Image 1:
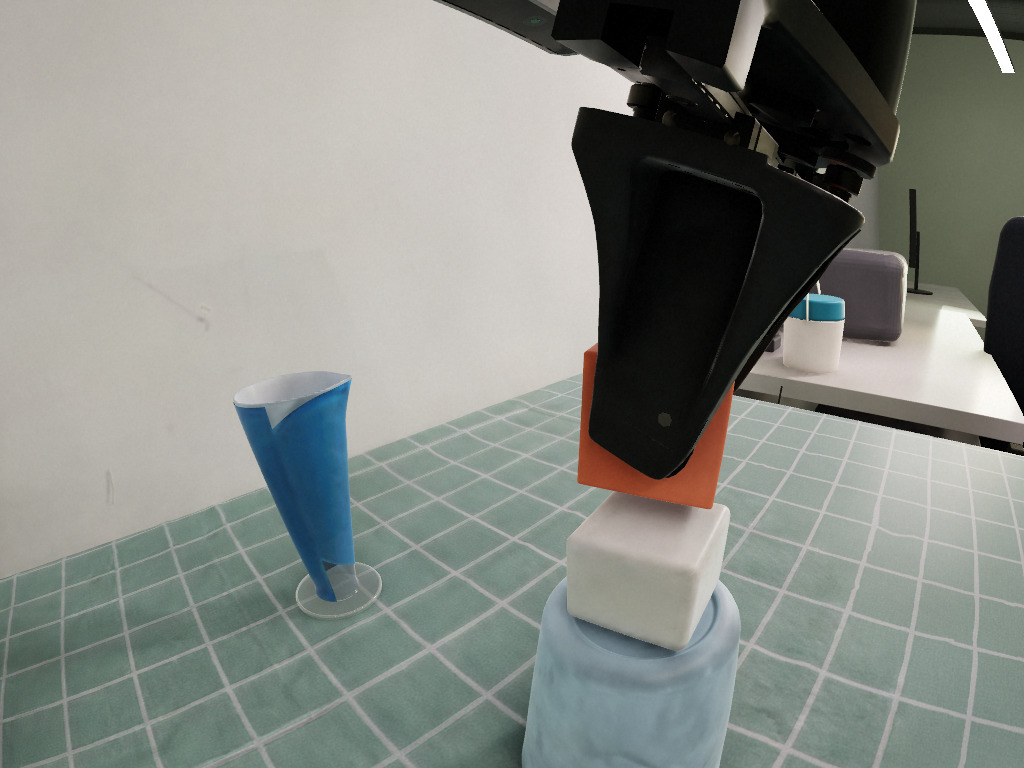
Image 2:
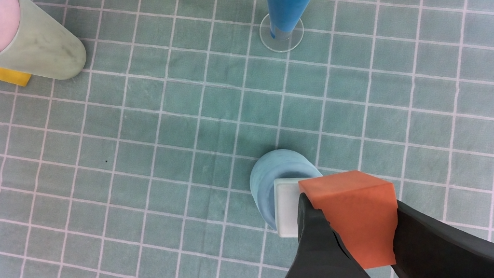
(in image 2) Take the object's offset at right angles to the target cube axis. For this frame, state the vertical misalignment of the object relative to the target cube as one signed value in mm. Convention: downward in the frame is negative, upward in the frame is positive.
+6.3 mm

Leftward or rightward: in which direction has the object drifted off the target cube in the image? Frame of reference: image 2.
Rightward

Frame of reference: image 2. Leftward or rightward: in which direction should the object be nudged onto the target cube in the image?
Leftward

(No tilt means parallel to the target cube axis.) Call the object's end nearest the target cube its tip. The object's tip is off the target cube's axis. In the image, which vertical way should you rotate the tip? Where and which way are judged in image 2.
Down

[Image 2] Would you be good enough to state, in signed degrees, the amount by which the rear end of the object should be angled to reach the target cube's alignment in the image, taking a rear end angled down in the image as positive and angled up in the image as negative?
-4°

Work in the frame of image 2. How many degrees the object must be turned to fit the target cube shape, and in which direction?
10° clockwise
